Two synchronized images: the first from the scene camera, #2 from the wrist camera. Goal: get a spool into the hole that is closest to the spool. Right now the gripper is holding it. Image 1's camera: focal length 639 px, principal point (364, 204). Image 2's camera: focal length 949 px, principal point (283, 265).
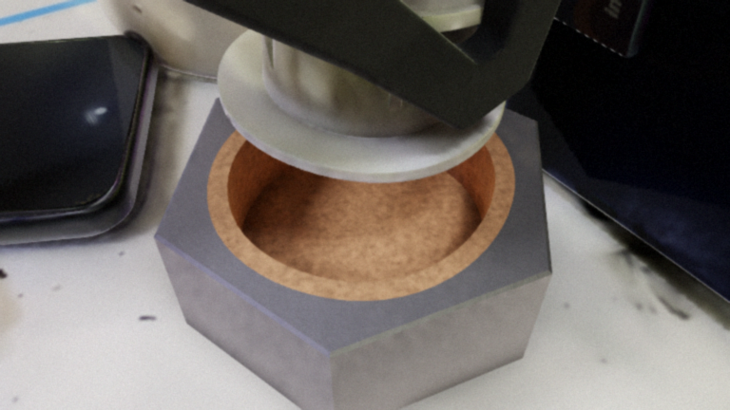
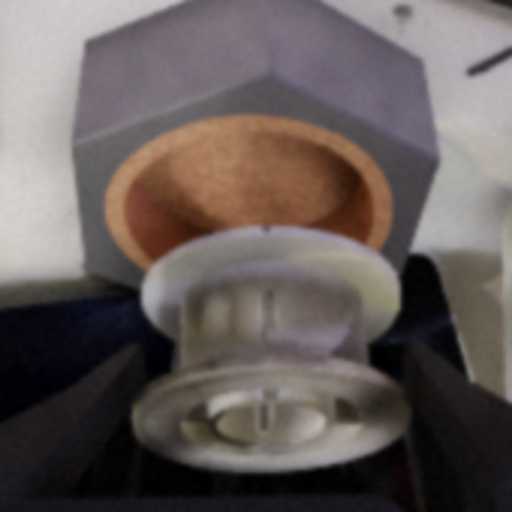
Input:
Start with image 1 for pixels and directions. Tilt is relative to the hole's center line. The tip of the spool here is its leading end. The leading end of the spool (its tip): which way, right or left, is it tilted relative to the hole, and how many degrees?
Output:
Left, 5°
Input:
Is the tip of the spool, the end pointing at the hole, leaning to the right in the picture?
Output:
No
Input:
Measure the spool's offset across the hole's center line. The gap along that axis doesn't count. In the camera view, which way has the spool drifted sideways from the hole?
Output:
To the right
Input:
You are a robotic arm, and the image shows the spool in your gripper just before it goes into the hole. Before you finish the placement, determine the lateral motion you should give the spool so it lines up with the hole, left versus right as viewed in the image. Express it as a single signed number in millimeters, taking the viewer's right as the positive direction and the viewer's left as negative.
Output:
-1 mm
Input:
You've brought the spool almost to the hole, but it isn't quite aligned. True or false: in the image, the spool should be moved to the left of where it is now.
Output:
True
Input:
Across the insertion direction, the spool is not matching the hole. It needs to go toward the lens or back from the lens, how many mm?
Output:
Toward the lens, 5 mm.
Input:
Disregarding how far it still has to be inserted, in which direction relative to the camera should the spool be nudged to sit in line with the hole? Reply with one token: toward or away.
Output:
toward
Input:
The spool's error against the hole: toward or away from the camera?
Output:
Away
